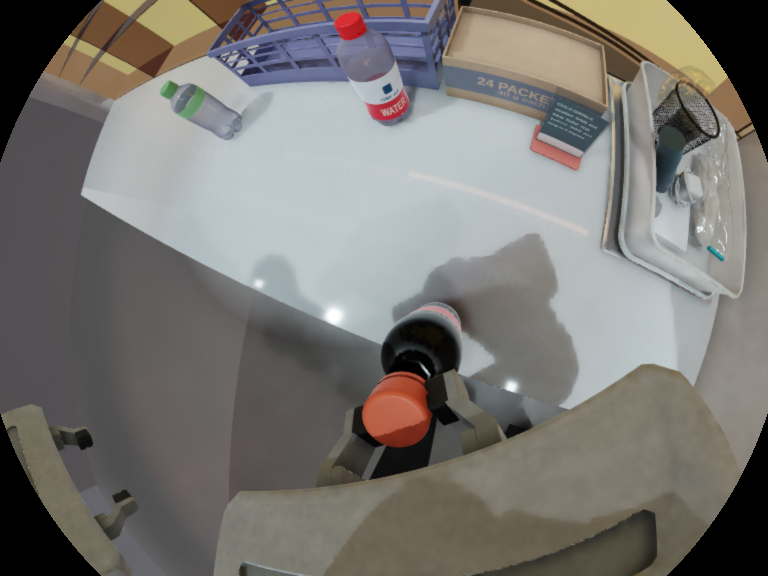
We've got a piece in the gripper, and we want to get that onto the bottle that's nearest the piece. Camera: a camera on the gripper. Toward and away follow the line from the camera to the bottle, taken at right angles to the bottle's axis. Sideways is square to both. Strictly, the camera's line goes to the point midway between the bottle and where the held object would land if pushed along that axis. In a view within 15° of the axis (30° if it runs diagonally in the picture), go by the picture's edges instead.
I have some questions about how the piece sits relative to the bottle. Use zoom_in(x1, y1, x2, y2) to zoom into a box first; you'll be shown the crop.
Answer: zoom_in(350, 330, 460, 440)
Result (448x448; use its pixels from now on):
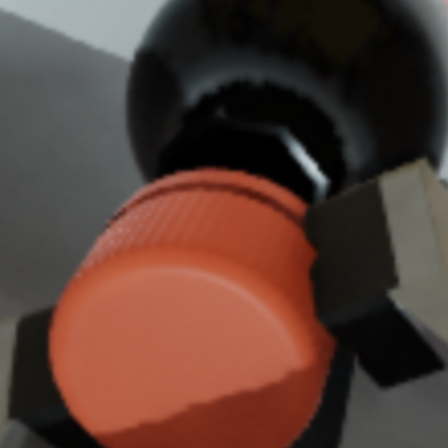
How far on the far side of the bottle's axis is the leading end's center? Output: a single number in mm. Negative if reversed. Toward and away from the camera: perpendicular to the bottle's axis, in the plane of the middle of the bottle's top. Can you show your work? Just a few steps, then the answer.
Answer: Leading end at (220, 284), bottle at (238, 201)
Gap along the axis ≈ 20.8 mm
Pushed straight on, it lands at (249, 225)
Its miss has a component of 17.5 px to the far side
Scale that way ≈ 6.76 px/mm
Offset = 17.5 / 6.76 = 2.6 mm
Final answer: 2.6
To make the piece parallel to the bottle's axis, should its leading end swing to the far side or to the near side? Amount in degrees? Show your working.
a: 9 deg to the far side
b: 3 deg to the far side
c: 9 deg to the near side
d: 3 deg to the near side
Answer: Leading end at (220, 284)
20 mm back along its center line: (181, 367)
If it were straight, that would be at (184, 358)
The difference has a component of 9.9 px to the far side
At about 8.21 px/mm, that's 9.9 / 8.21 = 1.2 mm
Its rear end leans asin(1.2 / 20) = 3° that way, so its leading end points to the near side
Final answer: b
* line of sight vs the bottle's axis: 21 deg
